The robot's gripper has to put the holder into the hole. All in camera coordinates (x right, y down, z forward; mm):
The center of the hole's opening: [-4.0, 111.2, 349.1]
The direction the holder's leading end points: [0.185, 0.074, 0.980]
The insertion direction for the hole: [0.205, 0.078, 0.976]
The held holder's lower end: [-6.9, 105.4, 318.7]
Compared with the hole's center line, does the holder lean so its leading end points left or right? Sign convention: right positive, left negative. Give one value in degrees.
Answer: -1.2
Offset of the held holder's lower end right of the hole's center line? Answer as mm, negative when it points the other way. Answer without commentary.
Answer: 3.5
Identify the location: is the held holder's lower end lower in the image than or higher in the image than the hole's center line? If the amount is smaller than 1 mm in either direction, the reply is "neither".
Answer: higher
